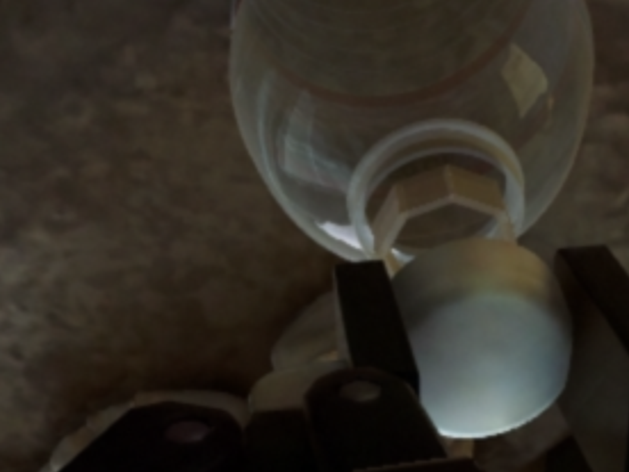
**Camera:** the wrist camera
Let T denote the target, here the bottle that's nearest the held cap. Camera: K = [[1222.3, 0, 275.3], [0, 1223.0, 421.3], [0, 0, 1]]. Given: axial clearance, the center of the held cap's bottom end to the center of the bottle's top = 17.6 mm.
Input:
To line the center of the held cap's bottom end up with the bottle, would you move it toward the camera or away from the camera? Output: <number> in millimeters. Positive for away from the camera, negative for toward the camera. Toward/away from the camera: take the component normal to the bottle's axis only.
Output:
1.7
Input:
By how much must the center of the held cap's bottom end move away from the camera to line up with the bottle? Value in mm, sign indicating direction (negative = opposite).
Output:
1.7
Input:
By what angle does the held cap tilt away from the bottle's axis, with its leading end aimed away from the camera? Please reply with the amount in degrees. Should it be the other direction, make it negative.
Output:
7
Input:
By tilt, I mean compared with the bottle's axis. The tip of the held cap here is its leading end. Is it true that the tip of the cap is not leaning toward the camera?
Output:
Yes
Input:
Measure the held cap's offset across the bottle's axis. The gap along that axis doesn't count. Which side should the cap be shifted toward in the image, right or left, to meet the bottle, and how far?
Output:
Left, 0.7 mm
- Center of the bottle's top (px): [448, 254]
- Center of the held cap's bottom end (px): [467, 321]
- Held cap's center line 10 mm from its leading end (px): [480, 362]
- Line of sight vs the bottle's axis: 39°
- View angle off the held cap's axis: 35°
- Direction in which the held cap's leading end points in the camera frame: [-0.05, -0.61, 0.79]
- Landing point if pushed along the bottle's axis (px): [450, 244]
